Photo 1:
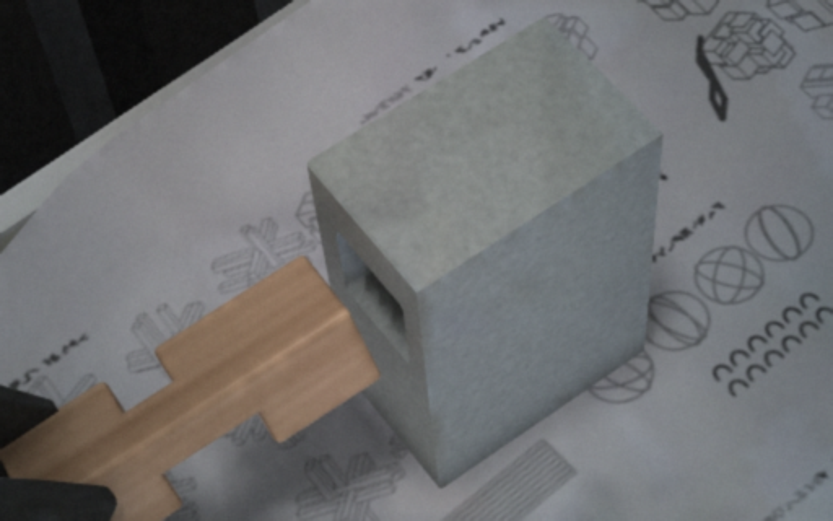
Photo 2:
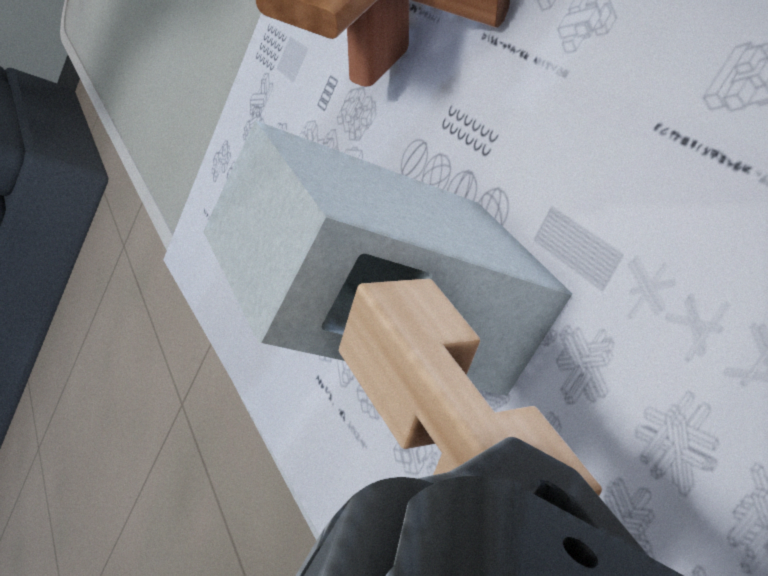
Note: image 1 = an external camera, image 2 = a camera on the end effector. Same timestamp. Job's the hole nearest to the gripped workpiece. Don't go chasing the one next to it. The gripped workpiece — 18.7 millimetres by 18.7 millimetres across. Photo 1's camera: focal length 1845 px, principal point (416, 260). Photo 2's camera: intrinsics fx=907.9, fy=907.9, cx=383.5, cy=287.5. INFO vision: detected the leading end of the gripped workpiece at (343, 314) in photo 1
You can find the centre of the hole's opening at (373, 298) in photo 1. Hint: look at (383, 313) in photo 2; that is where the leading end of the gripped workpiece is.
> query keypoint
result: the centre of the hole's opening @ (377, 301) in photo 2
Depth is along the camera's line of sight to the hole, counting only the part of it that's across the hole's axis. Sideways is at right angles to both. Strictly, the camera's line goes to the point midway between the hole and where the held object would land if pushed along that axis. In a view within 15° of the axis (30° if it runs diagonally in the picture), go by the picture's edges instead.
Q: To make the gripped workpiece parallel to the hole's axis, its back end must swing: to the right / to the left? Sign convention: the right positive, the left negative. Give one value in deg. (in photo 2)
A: 0
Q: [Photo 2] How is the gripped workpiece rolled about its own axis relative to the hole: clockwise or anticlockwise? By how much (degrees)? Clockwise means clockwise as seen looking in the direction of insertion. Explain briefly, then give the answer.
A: Across its leading end, its midline runs from (345, 317) to (420, 310)
Matched to the hole, that would run from (350, 307) to (415, 319)
So it's rolled about 16° anticlockwise
So: 16 deg anticlockwise
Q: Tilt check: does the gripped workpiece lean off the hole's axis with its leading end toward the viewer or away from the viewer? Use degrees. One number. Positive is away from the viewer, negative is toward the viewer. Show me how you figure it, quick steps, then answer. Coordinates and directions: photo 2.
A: Leading end at (383, 313)
30 mm back along its center line: (452, 408)
If it were straight, that would be at (444, 398)
The difference has a component of 13.4 px away from the viewer
At about 3.46 px/mm, that's 13.4 / 3.46 = 3.9 mm
Its back end leans asin(3.9 / 30) = 7° that way, so its leading end points toward the viewer
So: -7
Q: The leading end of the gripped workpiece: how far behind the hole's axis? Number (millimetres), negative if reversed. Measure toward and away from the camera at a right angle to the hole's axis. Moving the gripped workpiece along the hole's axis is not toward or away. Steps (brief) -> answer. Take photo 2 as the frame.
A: Photo 2: leading end at (383, 313), hole at (377, 301)
Photo 1: leading end at (343, 314), hole at (373, 298)
Let g be the gap along the axis, d the offset away from photo 2's camera, and s the offset to the right in photo 2
s ≈ -0.4 mm
In photo 2 it looks 3.0 mm out along the axis: 0.65 g + 0.76 d = 3.0
In photo 1 it looks 5.9 mm out along the axis: 0.97 g + 0.24 d + 0.01 s = 5.9
Solving: g = 6.5 mm, d = -1.6 mm
So: -1.6
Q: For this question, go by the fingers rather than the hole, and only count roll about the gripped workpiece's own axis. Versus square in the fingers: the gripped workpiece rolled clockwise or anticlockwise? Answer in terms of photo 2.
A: Anticlockwise
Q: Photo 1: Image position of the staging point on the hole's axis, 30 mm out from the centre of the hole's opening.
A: (229, 390)
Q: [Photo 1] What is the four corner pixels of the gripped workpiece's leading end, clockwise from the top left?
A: (302, 250), (350, 311), (384, 379), (337, 318)
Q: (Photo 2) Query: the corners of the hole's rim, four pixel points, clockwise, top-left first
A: (360, 252), (434, 274), (392, 346), (319, 329)
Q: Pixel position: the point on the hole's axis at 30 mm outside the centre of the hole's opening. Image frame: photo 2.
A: (435, 381)
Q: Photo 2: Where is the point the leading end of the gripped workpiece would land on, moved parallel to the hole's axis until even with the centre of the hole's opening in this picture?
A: (372, 297)
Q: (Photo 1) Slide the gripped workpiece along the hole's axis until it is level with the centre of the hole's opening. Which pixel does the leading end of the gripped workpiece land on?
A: (374, 295)
